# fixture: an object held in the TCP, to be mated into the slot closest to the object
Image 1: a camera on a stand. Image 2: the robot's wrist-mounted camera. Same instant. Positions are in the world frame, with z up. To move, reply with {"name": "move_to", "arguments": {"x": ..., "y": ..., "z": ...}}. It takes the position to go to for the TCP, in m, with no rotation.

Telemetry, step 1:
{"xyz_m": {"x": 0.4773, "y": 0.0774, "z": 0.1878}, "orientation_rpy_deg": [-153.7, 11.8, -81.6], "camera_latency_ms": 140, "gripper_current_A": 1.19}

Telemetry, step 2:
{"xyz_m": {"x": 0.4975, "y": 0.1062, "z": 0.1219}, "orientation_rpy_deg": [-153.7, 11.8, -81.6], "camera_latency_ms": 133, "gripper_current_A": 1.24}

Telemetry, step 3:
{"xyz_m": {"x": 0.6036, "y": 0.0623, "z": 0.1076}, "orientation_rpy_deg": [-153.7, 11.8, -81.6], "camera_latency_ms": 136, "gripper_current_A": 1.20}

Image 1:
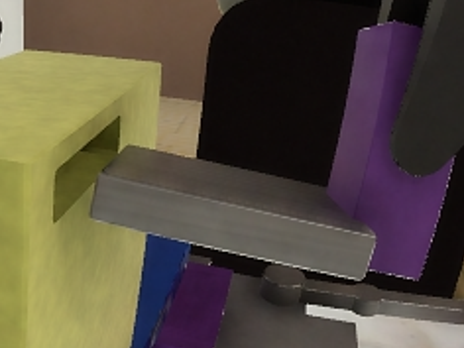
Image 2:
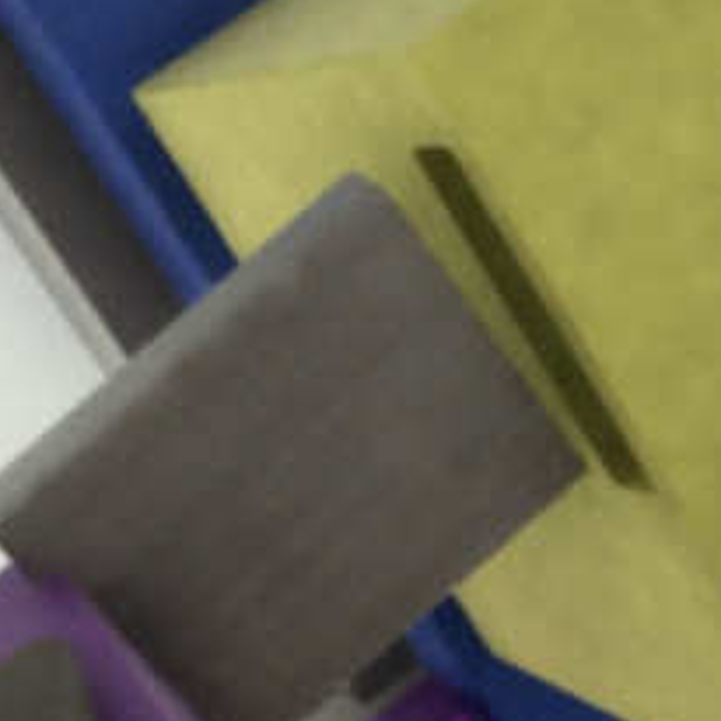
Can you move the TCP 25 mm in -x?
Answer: {"name": "move_to", "arguments": {"x": 0.5786, "y": 0.0623, "z": 0.1076}}
